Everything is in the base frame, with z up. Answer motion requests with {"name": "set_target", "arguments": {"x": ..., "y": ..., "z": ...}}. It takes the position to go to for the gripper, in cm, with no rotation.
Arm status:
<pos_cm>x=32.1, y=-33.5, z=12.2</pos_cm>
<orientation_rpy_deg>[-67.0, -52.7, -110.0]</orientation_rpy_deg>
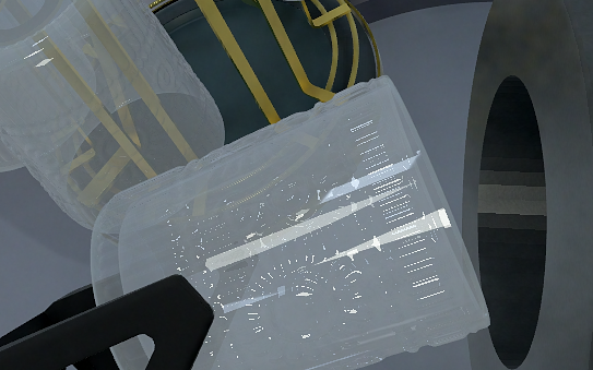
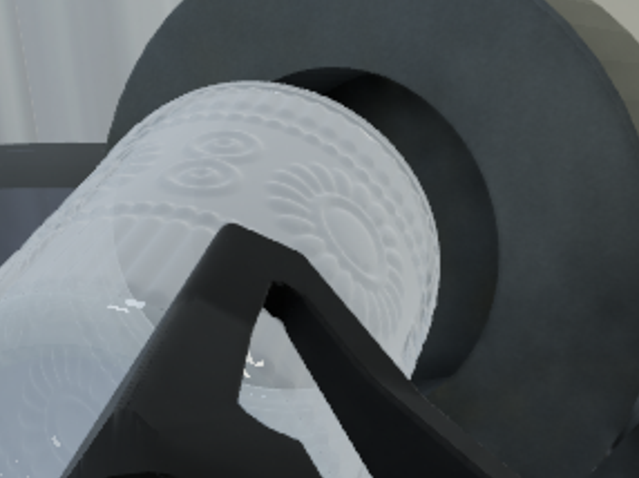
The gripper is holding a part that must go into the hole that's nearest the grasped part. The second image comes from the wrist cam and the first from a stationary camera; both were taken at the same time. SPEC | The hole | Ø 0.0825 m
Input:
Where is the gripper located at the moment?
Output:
x=32.1, y=-33.5, z=12.2
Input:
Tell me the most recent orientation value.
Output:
[-67.0, -52.7, -110.0]
